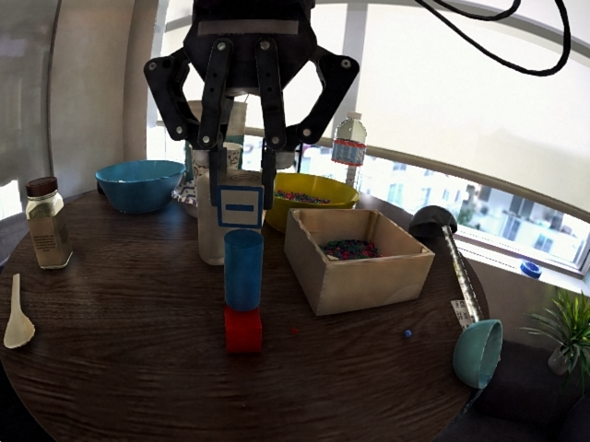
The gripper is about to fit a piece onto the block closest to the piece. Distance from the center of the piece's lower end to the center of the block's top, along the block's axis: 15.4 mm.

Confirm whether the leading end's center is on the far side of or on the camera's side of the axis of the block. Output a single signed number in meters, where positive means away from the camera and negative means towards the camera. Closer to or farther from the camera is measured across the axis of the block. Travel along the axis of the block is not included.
0.0002

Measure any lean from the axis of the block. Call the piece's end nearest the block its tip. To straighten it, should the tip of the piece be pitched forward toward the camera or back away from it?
The tip should be pitched forward toward the camera.

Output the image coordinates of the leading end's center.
x=243, y=217

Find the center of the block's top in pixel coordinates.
x=243, y=237

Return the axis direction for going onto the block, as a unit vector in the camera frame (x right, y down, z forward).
[-0.11, 0.92, 0.39]

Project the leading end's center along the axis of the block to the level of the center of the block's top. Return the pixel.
x=243, y=236

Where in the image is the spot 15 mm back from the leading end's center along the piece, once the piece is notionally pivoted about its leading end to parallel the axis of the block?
x=244, y=197
